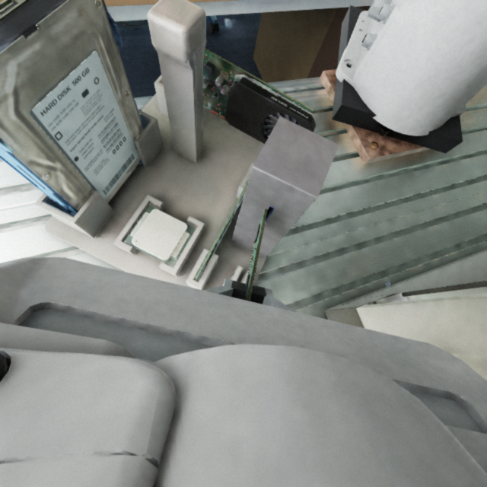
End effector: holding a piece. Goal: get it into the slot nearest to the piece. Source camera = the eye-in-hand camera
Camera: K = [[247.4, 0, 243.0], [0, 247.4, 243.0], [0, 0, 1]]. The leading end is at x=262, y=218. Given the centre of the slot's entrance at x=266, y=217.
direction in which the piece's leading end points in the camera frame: [0.21, -0.92, 0.34]
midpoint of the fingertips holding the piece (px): x=245, y=293
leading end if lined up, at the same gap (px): x=264, y=221
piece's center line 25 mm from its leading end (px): x=255, y=251
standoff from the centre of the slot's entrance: 4.0 mm
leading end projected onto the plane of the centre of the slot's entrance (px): x=264, y=214
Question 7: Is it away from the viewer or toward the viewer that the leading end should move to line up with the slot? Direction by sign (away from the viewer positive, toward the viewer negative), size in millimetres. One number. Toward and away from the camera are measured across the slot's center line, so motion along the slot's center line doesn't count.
2.7
